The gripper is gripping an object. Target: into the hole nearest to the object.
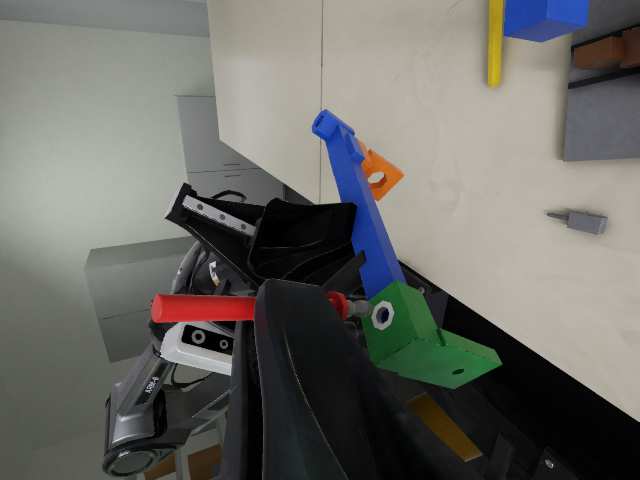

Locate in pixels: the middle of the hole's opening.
(382, 315)

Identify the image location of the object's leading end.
(370, 308)

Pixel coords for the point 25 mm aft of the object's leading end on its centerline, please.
(323, 308)

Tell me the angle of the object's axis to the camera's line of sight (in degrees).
38

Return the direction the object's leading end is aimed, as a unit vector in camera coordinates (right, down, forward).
[0.72, 0.14, 0.68]

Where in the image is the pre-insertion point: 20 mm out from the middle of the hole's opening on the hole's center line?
(345, 301)

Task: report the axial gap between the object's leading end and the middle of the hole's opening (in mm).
7

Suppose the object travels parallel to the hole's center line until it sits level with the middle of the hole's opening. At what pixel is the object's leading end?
(382, 313)

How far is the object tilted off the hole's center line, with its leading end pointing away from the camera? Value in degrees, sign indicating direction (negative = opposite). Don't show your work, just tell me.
+11

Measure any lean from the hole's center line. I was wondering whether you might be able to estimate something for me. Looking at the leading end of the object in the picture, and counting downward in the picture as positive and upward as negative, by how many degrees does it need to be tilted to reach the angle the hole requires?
+13°

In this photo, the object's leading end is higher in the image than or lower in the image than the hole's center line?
higher
